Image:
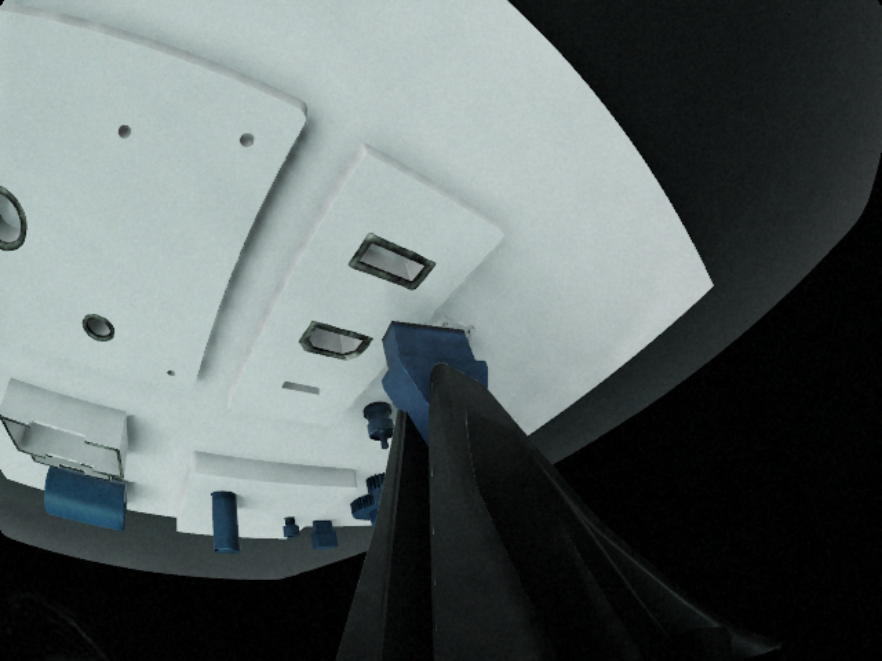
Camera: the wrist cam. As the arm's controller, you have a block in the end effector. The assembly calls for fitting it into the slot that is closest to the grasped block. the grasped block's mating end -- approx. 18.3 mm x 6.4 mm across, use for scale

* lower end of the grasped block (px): (423,334)
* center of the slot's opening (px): (393,264)
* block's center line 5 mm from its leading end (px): (429,352)
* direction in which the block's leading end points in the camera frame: [-0.26, -0.76, 0.60]
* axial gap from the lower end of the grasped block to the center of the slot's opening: 30.5 mm
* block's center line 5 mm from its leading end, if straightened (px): (429,351)
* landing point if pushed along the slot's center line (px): (397,253)

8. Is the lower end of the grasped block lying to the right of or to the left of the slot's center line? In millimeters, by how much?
2.2 mm right

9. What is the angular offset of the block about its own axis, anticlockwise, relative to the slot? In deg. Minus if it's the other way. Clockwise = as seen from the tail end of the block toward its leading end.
12

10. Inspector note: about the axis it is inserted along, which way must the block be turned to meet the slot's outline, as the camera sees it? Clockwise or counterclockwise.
clockwise

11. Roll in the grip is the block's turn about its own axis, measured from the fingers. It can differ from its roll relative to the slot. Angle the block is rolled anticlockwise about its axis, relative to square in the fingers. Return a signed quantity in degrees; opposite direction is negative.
12

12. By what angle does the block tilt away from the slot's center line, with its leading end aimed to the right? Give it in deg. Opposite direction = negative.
1

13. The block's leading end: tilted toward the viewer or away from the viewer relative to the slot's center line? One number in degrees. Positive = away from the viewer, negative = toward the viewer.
-2

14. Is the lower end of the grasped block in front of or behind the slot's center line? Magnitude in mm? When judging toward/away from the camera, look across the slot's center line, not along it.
3.4 mm in front

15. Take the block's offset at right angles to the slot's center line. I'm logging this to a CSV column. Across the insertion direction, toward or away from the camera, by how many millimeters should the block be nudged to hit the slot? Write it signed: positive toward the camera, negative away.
-3.4

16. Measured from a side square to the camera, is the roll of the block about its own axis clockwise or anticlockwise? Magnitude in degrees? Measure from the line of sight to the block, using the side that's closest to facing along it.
36 deg clockwise
